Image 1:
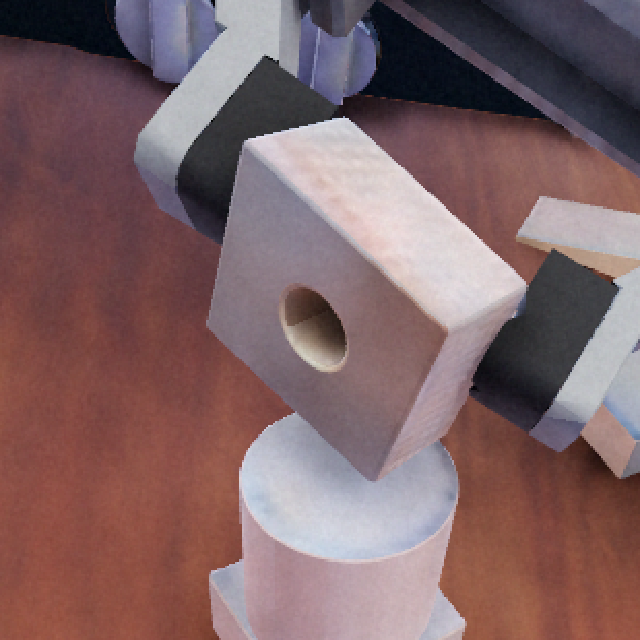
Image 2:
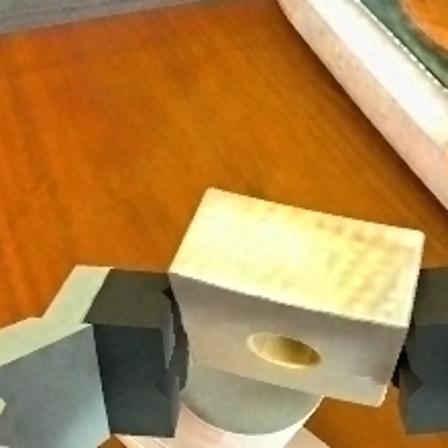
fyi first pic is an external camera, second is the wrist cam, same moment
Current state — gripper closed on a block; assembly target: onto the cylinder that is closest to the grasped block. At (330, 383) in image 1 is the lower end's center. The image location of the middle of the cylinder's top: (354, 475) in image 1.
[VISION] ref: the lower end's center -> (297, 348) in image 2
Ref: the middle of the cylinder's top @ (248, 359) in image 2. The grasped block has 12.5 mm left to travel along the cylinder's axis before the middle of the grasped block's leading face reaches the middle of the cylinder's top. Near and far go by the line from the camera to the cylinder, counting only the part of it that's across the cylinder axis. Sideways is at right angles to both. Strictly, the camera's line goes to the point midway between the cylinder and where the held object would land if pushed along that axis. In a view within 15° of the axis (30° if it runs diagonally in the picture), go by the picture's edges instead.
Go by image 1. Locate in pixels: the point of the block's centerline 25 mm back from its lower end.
(383, 241)
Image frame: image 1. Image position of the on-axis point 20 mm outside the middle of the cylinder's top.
(364, 368)
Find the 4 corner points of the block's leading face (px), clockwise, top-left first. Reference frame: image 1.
(203, 327), (293, 289), (447, 434), (372, 487)
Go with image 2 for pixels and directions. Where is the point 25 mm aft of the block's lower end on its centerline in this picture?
(298, 270)
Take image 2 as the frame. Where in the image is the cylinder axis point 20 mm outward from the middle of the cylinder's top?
(270, 310)
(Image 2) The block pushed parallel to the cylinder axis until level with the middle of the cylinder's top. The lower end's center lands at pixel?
(280, 375)
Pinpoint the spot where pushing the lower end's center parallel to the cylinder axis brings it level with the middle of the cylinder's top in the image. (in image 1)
(326, 448)
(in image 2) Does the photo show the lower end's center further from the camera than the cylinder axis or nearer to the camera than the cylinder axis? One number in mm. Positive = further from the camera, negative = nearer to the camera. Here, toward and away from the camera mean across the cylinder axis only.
-0.1
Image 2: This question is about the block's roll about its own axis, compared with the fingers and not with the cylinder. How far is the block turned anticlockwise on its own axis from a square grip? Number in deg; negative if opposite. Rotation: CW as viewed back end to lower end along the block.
-16
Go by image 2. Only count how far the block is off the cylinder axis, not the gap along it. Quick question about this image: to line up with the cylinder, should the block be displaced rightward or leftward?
It should be displaced leftward.
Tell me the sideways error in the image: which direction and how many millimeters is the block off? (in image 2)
Right, 6.2 mm
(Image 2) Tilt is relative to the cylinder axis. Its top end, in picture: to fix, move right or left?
right
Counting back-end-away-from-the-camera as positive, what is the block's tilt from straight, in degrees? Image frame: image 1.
-6 degrees
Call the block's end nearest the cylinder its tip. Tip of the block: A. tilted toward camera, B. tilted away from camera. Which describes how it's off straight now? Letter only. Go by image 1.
B
